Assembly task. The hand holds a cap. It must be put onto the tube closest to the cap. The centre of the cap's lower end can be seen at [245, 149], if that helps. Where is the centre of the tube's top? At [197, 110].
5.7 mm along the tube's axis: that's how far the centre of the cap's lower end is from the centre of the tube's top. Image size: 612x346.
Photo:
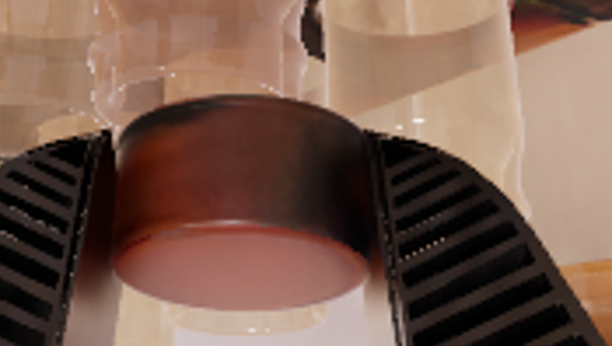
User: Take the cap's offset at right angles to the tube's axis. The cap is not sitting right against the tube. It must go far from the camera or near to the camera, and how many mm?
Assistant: Far from the camera, by 2 mm.
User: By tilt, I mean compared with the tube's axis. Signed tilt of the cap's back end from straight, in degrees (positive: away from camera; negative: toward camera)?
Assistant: -5°
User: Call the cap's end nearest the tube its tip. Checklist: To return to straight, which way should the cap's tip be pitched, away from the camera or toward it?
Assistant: The tip should be pitched 5° toward the camera.
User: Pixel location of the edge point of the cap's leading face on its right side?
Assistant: [372, 153]
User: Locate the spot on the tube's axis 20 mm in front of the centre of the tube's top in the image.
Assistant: [193, 276]
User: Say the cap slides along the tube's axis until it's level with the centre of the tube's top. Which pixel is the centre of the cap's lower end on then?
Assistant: [245, 105]
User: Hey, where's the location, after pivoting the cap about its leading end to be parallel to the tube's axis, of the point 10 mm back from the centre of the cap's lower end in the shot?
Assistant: [244, 233]
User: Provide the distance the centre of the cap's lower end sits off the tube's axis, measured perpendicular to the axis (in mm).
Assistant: 6
